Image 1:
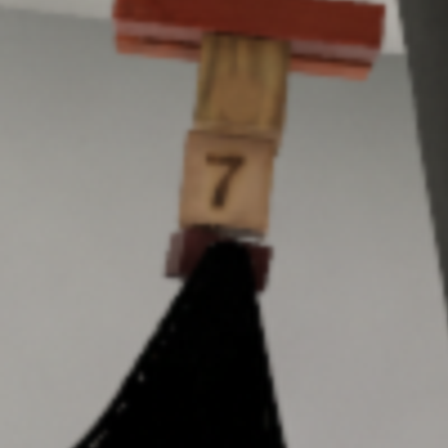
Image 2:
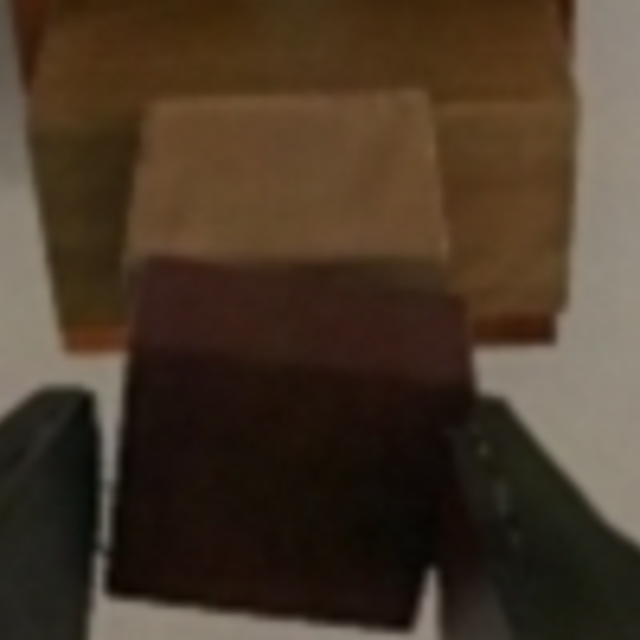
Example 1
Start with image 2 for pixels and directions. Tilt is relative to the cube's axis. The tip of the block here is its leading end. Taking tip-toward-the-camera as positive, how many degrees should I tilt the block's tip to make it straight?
5 degrees
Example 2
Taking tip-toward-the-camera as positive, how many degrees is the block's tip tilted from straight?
-5 degrees
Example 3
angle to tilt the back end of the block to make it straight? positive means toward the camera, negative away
-5°
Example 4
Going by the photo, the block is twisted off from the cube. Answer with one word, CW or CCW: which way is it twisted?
CW
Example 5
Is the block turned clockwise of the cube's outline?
Yes.
